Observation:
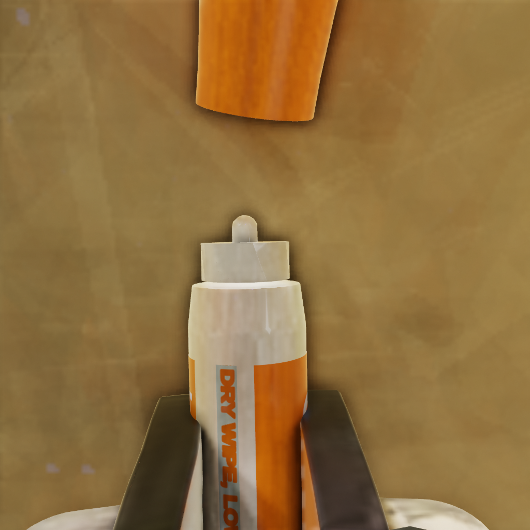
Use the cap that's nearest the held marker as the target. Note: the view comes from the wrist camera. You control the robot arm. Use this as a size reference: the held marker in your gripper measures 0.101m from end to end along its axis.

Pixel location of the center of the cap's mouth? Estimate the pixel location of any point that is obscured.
(254, 109)
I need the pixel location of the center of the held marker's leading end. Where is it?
(244, 215)
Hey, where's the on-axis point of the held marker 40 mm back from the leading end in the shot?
(250, 486)
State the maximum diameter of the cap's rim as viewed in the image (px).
107 px
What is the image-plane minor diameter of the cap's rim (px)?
14 px
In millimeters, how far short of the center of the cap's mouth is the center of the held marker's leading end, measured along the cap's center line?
15.2 mm
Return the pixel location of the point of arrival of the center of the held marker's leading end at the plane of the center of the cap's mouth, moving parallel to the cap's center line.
(257, 107)
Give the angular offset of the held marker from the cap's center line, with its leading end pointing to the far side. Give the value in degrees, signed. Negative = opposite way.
19
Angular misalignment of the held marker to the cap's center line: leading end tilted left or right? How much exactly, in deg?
left, 8 degrees
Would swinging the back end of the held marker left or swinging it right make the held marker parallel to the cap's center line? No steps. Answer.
left
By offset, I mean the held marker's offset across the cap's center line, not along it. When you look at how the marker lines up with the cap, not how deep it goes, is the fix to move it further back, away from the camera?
No
